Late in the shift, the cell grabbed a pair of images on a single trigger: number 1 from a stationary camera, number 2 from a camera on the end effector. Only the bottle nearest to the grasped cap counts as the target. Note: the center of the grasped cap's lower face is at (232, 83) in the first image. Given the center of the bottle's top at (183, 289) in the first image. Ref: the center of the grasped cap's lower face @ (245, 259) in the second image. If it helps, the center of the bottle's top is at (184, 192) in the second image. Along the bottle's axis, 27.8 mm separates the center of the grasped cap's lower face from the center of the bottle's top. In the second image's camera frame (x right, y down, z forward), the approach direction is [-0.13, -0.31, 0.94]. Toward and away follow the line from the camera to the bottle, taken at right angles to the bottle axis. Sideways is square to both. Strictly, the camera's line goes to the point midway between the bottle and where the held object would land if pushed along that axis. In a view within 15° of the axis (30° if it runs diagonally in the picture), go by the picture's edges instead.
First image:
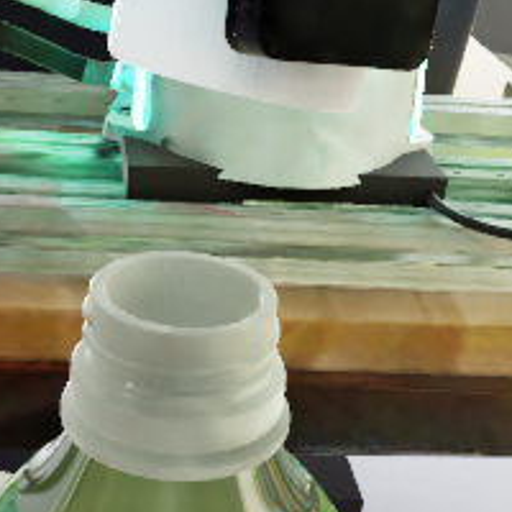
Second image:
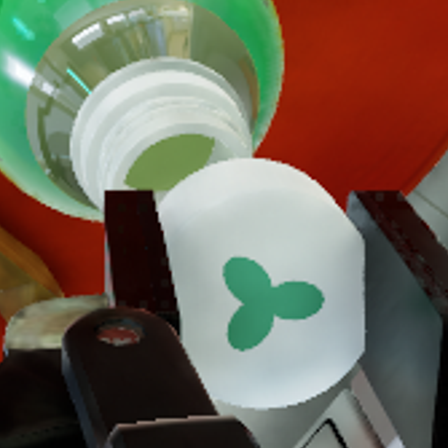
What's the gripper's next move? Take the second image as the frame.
Swing the grasped cap's rear end 13° away from the camera, pivoting on its leading end. Move the grasped cap 4 mm left and 2 mm away from the camera. Then guide it straight on.
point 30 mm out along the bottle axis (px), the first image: (199, 60)
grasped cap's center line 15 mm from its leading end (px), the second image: (264, 298)
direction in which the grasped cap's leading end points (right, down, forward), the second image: [-0.02, -0.11, 0.99]
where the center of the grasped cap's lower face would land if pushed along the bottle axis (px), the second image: (198, 172)
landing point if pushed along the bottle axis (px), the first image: (214, 293)

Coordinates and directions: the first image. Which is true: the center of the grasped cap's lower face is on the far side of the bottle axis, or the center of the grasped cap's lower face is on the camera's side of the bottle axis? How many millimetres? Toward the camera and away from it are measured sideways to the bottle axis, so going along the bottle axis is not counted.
camera's side, 1 mm
